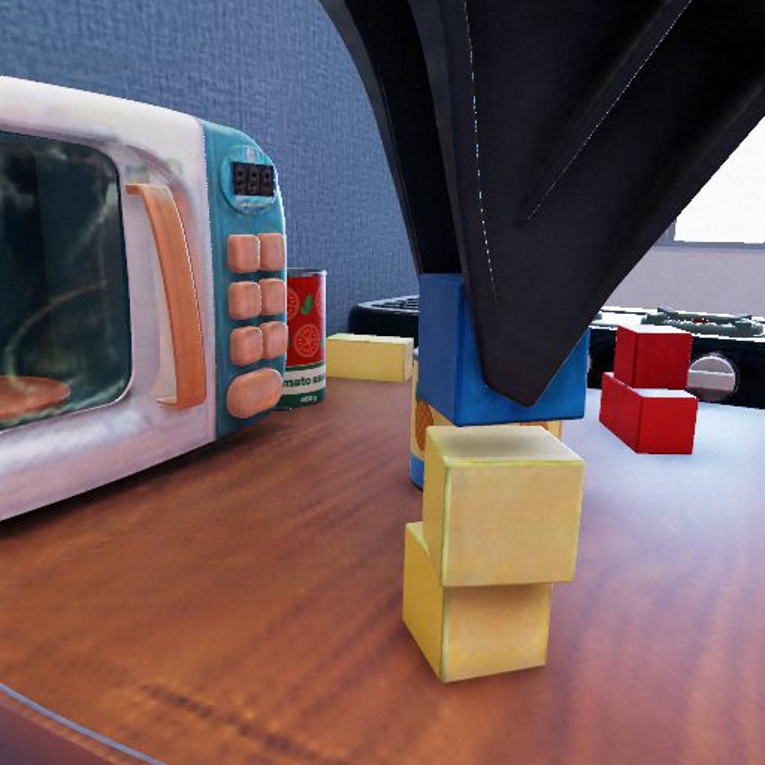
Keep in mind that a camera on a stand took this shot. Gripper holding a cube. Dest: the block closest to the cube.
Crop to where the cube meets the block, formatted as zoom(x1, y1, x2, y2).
zoom(390, 290, 660, 560)
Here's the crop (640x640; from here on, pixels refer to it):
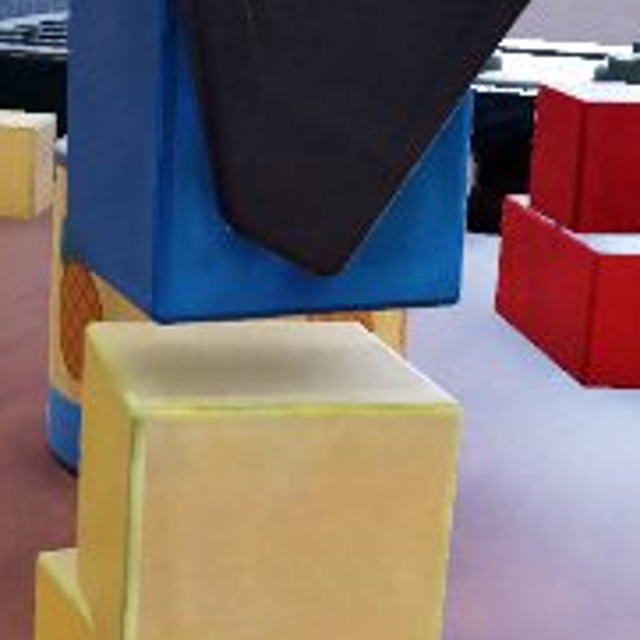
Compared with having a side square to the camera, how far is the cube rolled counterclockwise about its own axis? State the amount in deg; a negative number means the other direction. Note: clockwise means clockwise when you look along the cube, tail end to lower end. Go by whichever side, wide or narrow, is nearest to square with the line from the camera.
23
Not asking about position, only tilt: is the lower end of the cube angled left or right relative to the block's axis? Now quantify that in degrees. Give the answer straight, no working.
1 degree right
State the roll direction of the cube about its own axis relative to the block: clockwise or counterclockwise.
Counterclockwise
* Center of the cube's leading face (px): (251, 278)
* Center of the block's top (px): (257, 359)
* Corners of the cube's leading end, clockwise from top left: (61, 251), (328, 238), (467, 309), (154, 328)
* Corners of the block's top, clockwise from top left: (76, 320), (357, 317), (468, 404), (135, 410)
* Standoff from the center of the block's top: 0.0087 m
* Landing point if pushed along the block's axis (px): (246, 365)
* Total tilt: 1 degree
